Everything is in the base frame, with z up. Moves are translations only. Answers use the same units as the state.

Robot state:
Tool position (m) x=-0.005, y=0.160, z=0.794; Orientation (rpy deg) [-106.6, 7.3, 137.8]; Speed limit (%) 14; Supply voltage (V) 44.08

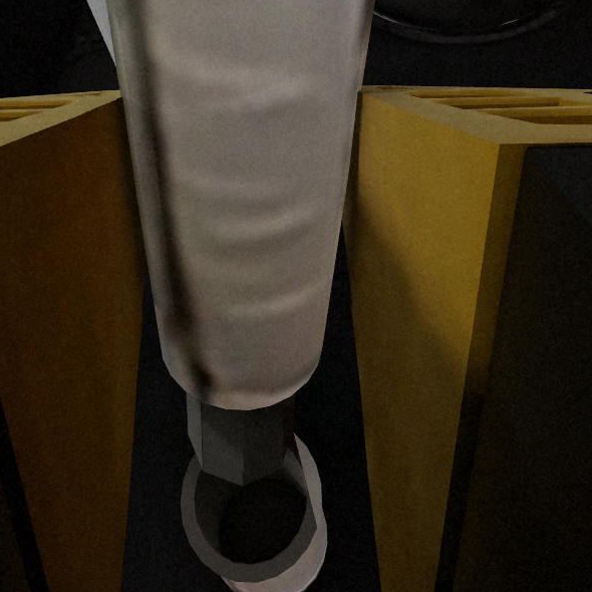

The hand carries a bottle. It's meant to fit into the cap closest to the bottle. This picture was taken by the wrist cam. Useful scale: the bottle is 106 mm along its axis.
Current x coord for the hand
-0.005
